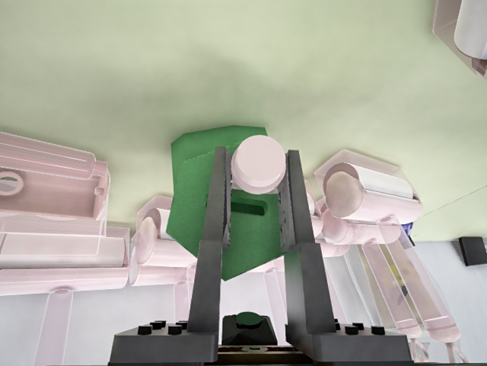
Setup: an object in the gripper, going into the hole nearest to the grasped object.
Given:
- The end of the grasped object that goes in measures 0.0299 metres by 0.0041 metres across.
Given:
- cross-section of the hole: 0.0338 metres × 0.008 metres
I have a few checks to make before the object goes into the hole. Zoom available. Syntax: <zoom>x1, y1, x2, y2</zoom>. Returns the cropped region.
<zoom>170, 110, 330, 270</zoom>
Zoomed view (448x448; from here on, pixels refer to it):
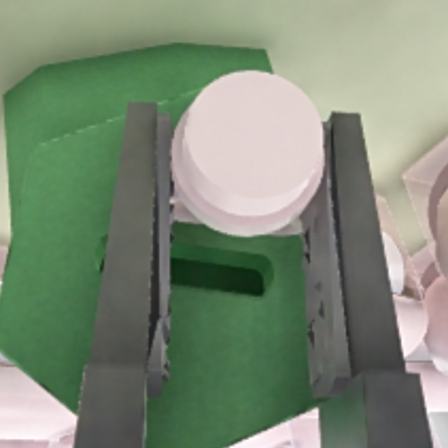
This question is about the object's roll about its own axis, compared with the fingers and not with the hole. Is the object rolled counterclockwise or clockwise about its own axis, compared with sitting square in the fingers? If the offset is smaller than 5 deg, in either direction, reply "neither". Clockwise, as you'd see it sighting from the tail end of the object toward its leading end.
clockwise
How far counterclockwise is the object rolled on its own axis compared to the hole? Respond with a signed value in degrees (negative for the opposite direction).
0
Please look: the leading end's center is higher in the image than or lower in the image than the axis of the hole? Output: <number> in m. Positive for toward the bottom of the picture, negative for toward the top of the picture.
-0.008
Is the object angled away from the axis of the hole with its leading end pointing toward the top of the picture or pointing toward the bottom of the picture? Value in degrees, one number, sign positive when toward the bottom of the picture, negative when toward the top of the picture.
1
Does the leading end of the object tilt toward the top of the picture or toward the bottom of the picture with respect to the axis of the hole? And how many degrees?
down, 1 deg
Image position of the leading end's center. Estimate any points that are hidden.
(225, 220)
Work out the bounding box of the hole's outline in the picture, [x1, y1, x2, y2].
[94, 234, 274, 295]
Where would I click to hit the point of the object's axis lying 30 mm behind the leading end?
(246, 159)
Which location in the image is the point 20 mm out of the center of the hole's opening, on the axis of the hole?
(189, 236)
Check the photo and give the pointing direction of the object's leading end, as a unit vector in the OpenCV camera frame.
[-0.07, 0.32, 0.94]
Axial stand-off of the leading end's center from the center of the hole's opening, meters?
Can't tell exactly when looking along the axis: about 0.000 to 0.009 m. A side view would settle it.
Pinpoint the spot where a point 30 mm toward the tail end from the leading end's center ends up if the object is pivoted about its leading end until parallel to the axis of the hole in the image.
(244, 162)
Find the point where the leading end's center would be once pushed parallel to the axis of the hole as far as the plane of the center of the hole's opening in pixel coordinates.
(224, 225)
